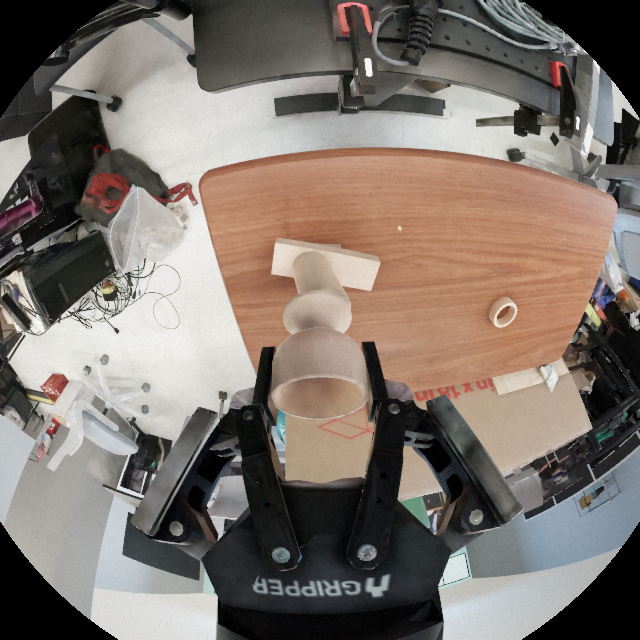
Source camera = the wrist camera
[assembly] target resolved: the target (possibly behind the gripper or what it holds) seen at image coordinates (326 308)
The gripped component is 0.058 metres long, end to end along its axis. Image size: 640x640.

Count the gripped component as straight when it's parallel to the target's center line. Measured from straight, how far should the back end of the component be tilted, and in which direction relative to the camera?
9.0°, toward the camera

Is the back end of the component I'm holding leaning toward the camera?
No.

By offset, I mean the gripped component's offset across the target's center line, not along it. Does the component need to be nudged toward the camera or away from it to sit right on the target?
Away from it

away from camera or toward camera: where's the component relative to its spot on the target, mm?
toward camera, 1.8 mm

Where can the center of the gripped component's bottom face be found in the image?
(317, 315)

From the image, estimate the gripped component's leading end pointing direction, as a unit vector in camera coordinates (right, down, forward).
[-0.03, -0.71, 0.70]

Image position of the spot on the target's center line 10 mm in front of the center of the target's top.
(327, 317)

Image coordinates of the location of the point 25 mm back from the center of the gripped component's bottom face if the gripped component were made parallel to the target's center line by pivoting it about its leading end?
(317, 342)

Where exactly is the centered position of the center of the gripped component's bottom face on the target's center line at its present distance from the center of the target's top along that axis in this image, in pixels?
(327, 317)

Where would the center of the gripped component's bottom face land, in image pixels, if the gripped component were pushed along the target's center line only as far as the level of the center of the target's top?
(316, 306)
